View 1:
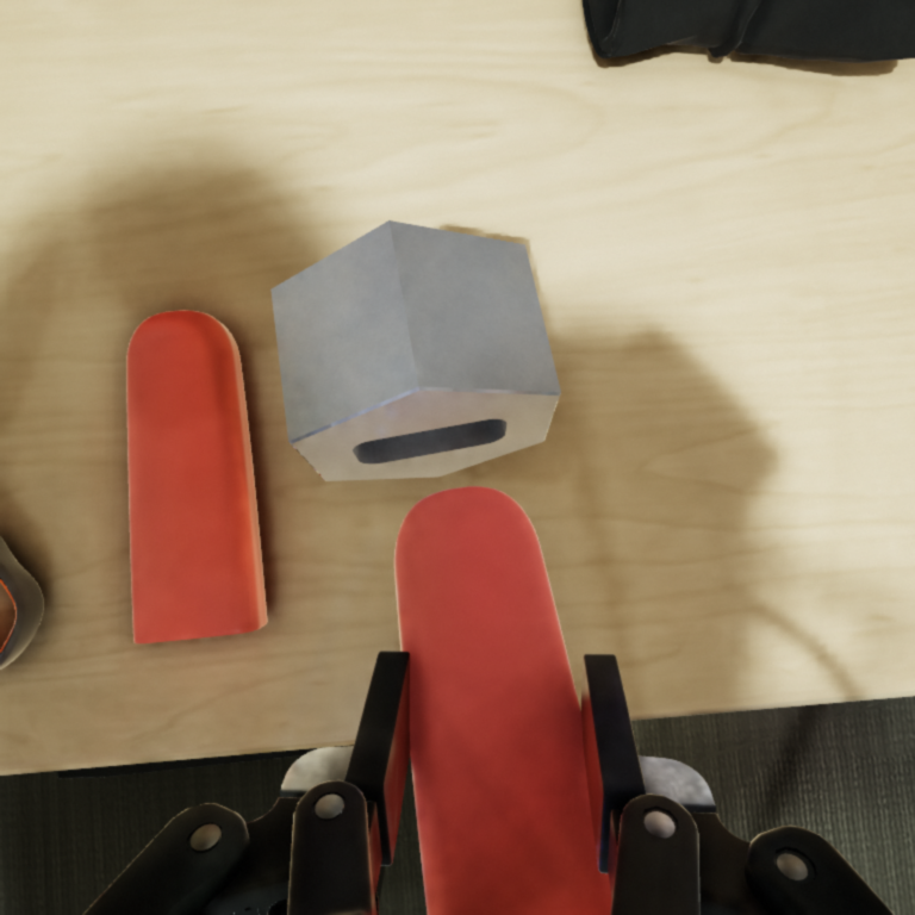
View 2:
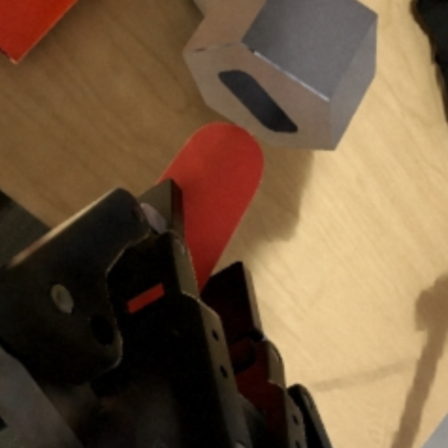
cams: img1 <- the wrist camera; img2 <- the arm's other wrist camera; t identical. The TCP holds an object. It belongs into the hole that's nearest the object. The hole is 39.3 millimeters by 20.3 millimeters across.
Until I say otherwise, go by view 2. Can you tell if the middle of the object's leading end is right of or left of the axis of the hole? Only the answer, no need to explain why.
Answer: Right
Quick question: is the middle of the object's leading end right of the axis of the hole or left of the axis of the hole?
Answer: Right
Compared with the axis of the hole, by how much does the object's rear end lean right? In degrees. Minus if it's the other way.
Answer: -2
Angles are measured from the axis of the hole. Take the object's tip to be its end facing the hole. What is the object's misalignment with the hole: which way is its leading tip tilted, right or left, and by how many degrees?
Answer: Right, 2 degrees
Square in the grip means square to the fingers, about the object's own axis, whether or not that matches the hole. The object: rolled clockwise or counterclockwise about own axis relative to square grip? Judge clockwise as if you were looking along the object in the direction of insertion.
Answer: Clockwise
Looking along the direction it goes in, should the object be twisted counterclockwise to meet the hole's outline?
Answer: Yes.
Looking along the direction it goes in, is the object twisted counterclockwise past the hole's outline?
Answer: No.
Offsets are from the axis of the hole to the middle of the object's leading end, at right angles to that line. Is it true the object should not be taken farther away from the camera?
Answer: Yes
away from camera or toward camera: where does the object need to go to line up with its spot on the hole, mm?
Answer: toward camera, 4.9 mm
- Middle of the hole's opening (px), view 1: (431, 442)
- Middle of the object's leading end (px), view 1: (455, 492)
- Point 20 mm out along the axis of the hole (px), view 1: (444, 518)
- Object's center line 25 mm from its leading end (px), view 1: (472, 590)
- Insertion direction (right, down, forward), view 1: [-0.18, -0.95, 0.27]
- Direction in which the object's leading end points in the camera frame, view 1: [-0.16, -0.95, 0.25]
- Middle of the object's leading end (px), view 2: (243, 135)
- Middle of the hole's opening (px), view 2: (258, 103)
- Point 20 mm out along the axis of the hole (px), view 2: (234, 143)
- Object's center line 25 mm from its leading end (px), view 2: (211, 185)
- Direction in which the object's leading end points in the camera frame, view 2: [0.52, -0.82, 0.25]
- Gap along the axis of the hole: 13.3 mm
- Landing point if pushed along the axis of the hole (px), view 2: (258, 109)
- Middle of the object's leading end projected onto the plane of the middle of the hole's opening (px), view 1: (446, 443)
